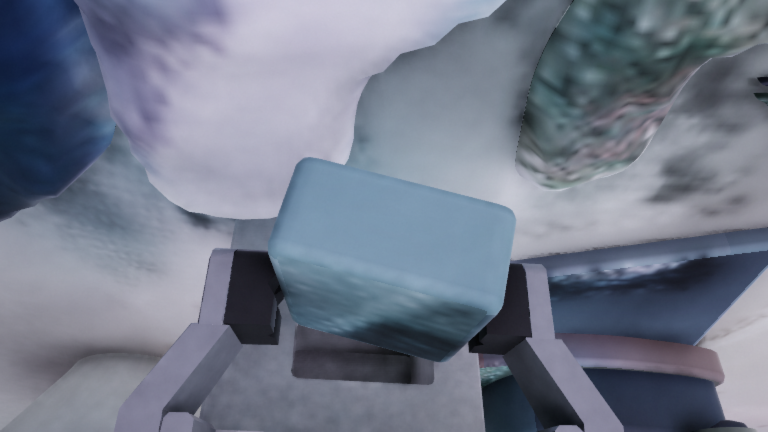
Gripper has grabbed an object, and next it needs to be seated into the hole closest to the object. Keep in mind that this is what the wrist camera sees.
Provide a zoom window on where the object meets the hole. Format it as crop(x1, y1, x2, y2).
crop(200, 52, 580, 432)
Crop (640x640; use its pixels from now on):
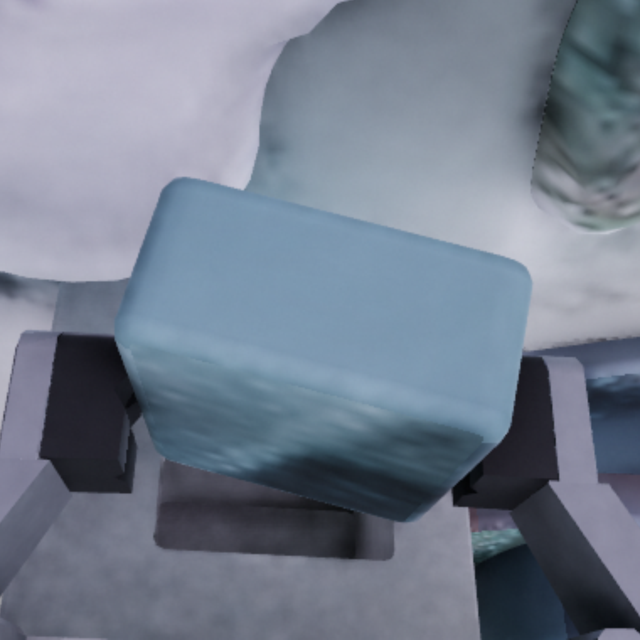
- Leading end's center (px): (299, 434)
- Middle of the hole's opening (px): (277, 498)
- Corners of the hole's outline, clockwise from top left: (162, 437), (390, 452), (395, 561), (151, 548)
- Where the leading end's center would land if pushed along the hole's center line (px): (275, 499)
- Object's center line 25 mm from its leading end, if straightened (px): (323, 366)
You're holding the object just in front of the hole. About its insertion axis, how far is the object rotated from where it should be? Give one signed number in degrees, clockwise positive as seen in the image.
+13°
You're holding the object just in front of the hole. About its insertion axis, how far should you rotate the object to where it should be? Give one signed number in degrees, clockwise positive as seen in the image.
-13°
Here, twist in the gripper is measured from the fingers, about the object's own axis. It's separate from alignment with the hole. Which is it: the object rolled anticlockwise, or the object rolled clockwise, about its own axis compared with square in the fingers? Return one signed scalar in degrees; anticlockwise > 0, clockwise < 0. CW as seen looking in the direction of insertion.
-13
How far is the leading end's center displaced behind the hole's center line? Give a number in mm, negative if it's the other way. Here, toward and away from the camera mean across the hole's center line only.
-0.4
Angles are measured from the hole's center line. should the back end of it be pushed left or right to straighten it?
right
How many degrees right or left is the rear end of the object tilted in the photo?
2° left.
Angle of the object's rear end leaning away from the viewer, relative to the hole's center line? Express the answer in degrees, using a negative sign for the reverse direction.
-11
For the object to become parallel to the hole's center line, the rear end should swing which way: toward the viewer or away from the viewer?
Away
